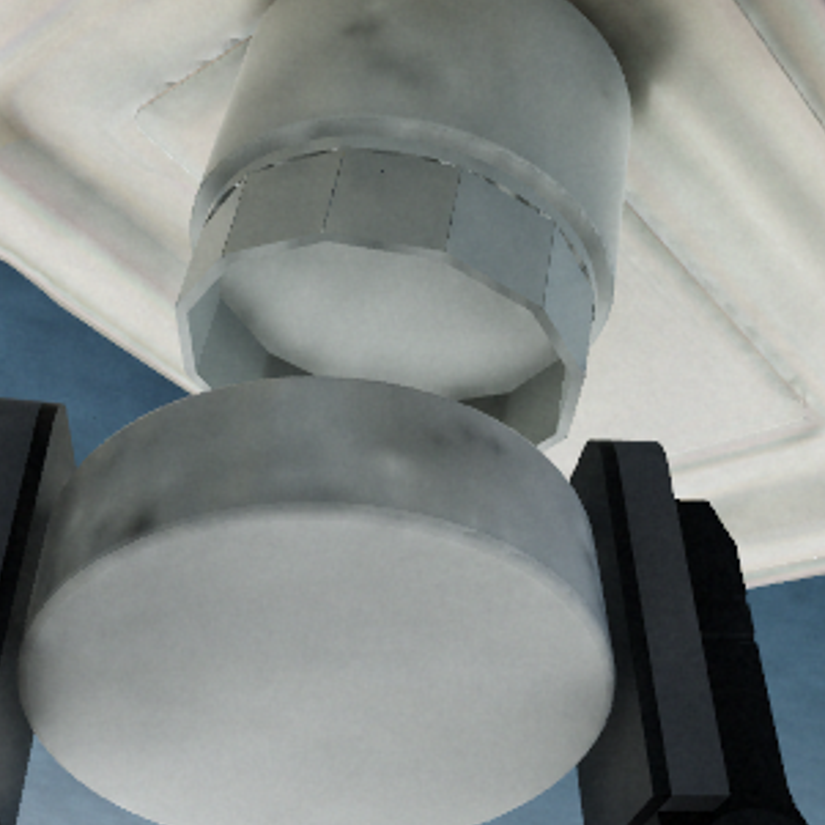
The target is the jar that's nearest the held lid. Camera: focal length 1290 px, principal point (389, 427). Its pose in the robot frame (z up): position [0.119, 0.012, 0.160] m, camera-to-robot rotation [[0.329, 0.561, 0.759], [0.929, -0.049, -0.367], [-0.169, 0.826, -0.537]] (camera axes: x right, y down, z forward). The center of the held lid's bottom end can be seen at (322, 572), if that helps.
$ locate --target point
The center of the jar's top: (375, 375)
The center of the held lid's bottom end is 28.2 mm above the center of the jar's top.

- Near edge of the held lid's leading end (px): (353, 372)

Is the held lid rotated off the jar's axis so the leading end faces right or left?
Left

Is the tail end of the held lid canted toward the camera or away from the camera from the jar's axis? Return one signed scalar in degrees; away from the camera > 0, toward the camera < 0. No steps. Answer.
-14

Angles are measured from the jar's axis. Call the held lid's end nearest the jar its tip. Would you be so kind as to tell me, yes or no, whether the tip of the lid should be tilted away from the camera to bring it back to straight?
No
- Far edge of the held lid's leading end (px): (299, 722)
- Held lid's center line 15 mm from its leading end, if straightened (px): (290, 715)
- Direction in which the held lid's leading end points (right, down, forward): [-0.02, -0.70, 0.72]
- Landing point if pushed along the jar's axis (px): (372, 347)

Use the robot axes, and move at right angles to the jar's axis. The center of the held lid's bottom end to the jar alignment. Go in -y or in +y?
-y

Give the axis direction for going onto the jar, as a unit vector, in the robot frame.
[0.00, 0.00, -1.00]

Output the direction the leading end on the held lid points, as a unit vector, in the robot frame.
[0.15, -0.24, -0.96]
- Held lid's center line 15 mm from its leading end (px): (318, 700)
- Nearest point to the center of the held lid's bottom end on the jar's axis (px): (328, 596)

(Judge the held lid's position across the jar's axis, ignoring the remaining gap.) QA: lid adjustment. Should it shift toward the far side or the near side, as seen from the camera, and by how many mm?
Far side, 5.2 mm

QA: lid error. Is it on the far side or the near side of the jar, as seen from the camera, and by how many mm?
Near side, 5.2 mm

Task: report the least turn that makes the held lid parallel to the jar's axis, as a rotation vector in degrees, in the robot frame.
[14, 8, 0]
